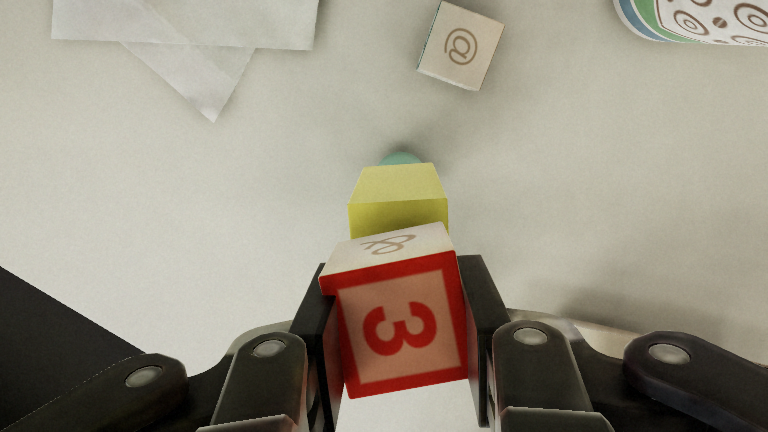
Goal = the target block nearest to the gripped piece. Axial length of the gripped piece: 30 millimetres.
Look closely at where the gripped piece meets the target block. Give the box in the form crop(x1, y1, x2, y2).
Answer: crop(290, 170, 520, 400)
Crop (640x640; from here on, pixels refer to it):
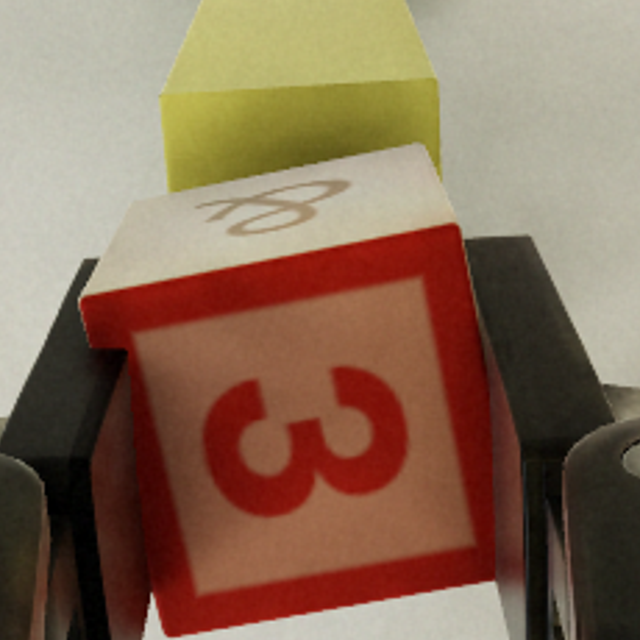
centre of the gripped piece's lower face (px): (305, 311)
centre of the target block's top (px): (306, 218)
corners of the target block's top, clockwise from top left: (155, 93), (440, 76), (449, 338), (180, 351)
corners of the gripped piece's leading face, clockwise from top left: (127, 200), (423, 139), (479, 420), (194, 473)
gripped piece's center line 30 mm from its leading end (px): (306, 440)
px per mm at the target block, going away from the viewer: 9.0
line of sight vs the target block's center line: 20°
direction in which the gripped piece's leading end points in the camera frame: [0.03, -0.19, 0.98]
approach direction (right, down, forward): [0.03, -0.28, 0.96]
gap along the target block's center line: 6 mm
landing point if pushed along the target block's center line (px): (305, 287)
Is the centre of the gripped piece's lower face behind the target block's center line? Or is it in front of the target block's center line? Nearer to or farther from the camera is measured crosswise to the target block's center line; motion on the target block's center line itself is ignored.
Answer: behind
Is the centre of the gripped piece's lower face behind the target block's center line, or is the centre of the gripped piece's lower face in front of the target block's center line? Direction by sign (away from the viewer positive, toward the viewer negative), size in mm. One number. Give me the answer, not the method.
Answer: 8
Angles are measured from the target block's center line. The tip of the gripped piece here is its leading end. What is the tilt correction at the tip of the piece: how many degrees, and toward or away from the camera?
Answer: 5° toward the camera
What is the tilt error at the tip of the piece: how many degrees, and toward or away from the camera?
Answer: 5° away from the camera
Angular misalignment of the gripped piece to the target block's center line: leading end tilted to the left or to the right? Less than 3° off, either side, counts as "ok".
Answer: ok
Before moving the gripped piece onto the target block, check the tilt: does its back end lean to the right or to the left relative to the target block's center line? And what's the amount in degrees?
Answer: 0°
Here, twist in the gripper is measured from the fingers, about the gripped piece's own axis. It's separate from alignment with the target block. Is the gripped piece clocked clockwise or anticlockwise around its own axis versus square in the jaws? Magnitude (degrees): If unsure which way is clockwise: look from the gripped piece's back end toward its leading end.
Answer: anticlockwise, 8°
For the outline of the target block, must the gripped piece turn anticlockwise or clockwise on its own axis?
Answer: clockwise
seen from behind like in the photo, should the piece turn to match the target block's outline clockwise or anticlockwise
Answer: clockwise
